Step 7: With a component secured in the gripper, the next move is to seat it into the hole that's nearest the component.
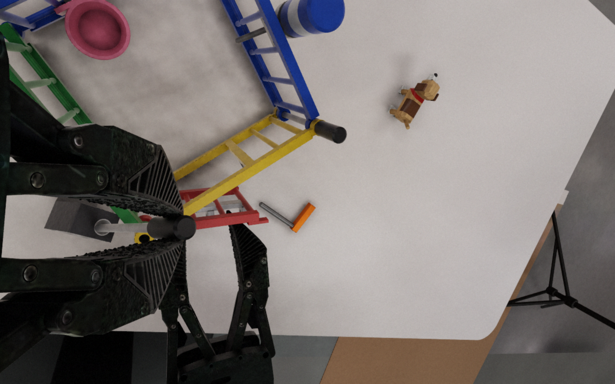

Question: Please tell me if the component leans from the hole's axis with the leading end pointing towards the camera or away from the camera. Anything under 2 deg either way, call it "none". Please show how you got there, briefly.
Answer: Leading end at (96, 228)
50 mm back along its center line: (119, 227)
If it were straight, that would be at (130, 232)
The difference has a component of 11.6 px towards the camera
At about 1.37 px/mm, that's 11.6 / 1.37 = 8.5 mm
Its rear end leans asin(8.5 / 50) = 10° that way, so its leading end points away from the camera
Final answer: Away
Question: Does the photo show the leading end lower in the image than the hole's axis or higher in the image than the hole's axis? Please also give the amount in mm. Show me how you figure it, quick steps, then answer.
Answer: Leading end at (96, 228), hole at (103, 227)
Gap along the axis ≈ 0.9 mm
Pushed straight in, it lands at (96, 228)
Its miss has a component of 1.6 px down in the image
Scale that way ≈ 1.27 px/mm
Offset = 1.6 / 1.27 = 1.3 mm
Final answer: Lower, 1.3 mm
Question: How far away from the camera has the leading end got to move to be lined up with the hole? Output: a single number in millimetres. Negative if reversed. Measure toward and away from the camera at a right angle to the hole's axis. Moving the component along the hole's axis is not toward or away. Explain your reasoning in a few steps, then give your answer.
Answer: Leading end at (96, 228), hole at (103, 227)
Gap along the axis ≈ 0.9 mm
Pushed straight in, it lands at (96, 228)
Its miss has a component of 6.6 px towards the camera
Scale that way ≈ 1.28 px/mm
Offset = 6.6 / 1.28 = 5.2 mm
Final answer: 5.2
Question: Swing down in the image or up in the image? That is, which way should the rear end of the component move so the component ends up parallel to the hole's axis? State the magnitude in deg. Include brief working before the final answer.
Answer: Leading end at (96, 228)
50 mm back along its center line: (119, 227)
If it were straight, that would be at (130, 232)
The difference has a component of 3.2 px up in the image
At about 1.43 px/mm, that's 3.2 / 1.43 = 2.2 mm
Its rear end leans asin(2.2 / 50) = 3° that way, so its leading end points down in the image
Final answer: Down, 3 deg
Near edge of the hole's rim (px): (95, 226)
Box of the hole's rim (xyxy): [95, 219, 110, 234]
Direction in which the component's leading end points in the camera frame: [-0.73, 0.07, 0.68]
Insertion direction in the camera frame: [-0.83, -0.01, 0.56]
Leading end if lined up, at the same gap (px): (103, 227)
